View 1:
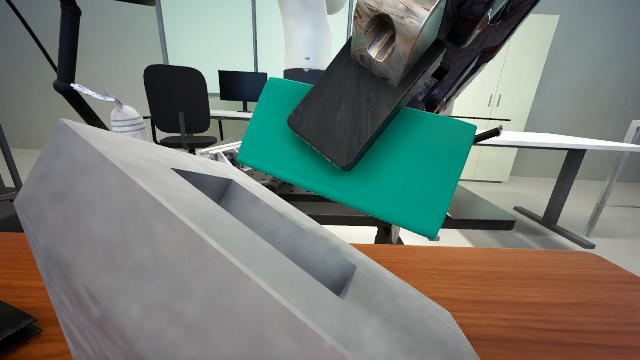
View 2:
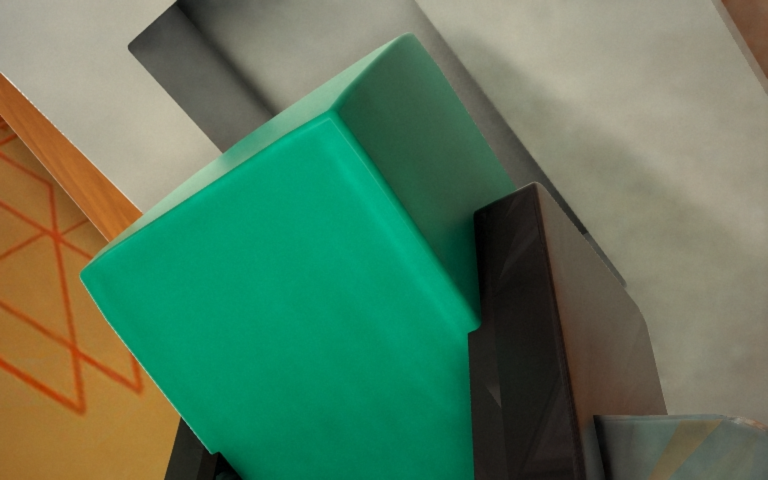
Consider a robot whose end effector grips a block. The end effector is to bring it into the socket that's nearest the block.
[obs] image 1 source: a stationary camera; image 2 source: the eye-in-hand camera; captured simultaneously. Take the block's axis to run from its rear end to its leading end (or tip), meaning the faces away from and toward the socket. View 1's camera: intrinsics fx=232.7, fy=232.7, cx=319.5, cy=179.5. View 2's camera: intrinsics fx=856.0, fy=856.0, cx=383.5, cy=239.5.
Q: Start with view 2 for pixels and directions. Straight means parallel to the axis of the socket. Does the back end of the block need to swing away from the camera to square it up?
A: Yes
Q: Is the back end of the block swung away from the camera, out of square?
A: No
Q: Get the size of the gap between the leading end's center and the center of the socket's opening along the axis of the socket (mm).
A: 17.1 mm
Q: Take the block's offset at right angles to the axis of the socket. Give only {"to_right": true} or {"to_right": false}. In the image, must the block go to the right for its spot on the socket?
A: {"to_right": false}
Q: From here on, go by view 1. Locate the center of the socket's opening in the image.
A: (270, 221)
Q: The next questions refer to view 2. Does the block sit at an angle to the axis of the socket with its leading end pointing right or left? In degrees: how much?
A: Right, 8°
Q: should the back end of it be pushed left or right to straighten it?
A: right
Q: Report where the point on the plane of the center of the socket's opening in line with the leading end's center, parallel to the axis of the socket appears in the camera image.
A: (462, 236)
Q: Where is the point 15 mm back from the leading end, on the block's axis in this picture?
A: (428, 393)
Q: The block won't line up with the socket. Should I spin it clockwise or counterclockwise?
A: Spin it 2° counterclockwise.
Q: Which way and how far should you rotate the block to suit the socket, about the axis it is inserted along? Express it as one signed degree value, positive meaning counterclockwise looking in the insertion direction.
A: +2°
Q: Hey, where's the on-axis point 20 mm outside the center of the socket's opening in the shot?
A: (362, 262)
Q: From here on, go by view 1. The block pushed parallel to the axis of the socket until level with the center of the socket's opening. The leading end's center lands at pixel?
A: (304, 242)
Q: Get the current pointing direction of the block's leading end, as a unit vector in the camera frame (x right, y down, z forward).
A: [-0.35, 0.93, -0.01]
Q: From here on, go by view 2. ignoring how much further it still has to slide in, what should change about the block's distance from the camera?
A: make it closer
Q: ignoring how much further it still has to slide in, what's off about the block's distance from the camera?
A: it's too far
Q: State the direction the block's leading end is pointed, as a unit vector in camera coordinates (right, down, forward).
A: [0.24, -0.41, 0.88]
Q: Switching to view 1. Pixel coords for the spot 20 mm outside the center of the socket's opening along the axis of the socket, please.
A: (301, 169)
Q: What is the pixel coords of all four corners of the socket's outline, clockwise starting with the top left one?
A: (167, 166), (232, 179), (357, 266), (343, 300)
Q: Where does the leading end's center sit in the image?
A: (331, 197)
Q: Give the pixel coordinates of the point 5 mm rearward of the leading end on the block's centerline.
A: (337, 183)
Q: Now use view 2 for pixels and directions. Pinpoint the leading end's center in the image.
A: (454, 318)
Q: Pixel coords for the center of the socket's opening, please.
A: (386, 172)
